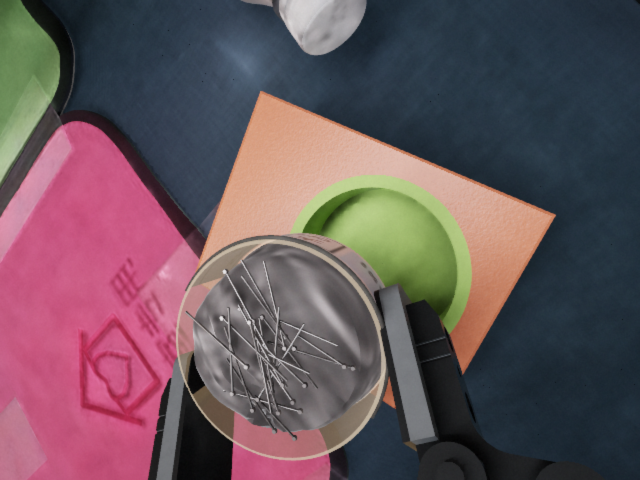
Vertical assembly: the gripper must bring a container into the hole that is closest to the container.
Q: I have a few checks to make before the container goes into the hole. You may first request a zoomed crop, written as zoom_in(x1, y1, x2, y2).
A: zoom_in(170, 80, 540, 450)
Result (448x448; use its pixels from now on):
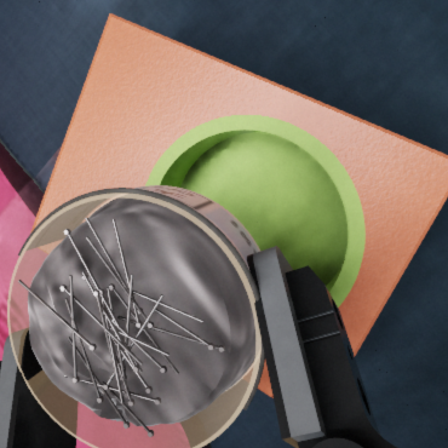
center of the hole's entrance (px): (241, 231)
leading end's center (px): (161, 296)
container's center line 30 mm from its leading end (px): (113, 337)
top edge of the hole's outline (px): (243, 129)
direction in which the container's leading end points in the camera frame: [0.28, -0.08, 0.96]
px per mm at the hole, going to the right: 3.2
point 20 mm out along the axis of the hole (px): (222, 242)
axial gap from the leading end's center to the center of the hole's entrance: 30 mm
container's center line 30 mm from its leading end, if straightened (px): (100, 336)
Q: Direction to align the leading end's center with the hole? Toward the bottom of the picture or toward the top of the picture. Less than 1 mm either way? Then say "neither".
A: up
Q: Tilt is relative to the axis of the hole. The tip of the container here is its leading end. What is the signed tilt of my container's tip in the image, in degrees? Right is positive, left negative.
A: -5.7°
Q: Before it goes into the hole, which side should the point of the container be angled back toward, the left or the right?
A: It should be angled back toward the right.
